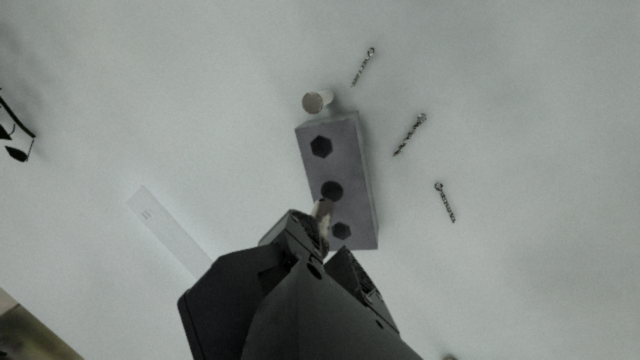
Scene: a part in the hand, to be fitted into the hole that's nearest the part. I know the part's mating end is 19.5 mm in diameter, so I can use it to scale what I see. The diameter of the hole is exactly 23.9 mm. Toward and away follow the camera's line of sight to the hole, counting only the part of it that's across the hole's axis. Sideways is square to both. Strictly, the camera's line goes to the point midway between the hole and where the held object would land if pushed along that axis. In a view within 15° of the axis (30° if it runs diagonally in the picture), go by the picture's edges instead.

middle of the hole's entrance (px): (331, 191)
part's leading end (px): (324, 207)
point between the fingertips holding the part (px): (312, 240)
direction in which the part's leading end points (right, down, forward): [0.18, -0.34, 0.92]
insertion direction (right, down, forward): [0.23, -0.38, 0.89]
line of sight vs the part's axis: 27.6°
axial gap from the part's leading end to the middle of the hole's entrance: 31.3 mm
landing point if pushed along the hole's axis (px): (331, 192)
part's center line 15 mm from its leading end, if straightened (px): (321, 215)
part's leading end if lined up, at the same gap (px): (325, 206)
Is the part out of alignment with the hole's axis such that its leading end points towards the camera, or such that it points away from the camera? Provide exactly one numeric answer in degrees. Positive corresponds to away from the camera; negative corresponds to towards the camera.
3.9
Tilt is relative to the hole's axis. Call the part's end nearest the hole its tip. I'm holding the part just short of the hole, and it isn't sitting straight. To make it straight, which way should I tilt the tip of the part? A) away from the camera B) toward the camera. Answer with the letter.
B
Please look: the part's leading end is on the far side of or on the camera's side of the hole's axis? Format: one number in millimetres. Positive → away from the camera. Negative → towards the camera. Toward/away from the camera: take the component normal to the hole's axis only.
1.5
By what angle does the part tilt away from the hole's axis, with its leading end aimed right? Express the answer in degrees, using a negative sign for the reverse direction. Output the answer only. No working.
-1.8
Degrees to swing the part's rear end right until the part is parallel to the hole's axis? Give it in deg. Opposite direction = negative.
-1.8
